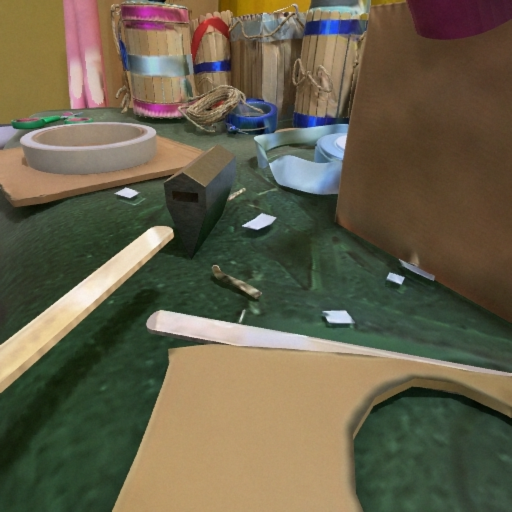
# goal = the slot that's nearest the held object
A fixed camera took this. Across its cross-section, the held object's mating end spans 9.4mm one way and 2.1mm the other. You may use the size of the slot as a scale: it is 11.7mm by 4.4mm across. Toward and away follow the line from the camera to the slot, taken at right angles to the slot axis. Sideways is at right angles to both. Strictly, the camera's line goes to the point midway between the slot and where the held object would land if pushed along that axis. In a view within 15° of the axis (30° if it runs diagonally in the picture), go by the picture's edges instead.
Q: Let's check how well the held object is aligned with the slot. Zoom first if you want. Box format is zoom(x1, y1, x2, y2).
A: zoom(80, 160, 230, 310)
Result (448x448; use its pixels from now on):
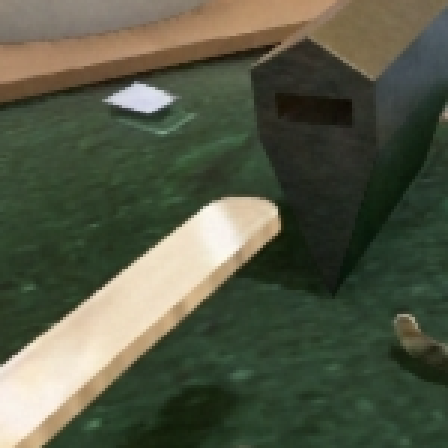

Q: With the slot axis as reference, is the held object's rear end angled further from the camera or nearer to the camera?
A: further

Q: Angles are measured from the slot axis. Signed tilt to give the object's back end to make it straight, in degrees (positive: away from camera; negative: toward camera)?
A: -8°

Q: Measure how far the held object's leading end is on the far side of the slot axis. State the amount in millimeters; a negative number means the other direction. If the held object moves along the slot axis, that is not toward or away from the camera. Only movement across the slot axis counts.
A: -4

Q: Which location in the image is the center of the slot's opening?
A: [314, 110]

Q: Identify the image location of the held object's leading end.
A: [257, 205]

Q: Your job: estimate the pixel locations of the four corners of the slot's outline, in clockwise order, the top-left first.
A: [274, 91], [352, 99], [354, 128], [277, 120]

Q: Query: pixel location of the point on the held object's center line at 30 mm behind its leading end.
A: [76, 355]

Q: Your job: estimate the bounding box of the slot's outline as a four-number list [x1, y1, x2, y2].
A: [274, 91, 354, 128]

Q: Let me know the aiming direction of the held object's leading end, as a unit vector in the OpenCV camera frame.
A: [0.35, -0.52, 0.77]

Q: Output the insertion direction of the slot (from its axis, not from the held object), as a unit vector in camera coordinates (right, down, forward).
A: [0.20, -0.51, 0.84]

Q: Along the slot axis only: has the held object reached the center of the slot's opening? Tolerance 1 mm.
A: no

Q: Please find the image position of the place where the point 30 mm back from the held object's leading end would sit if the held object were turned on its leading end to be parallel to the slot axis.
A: [117, 351]
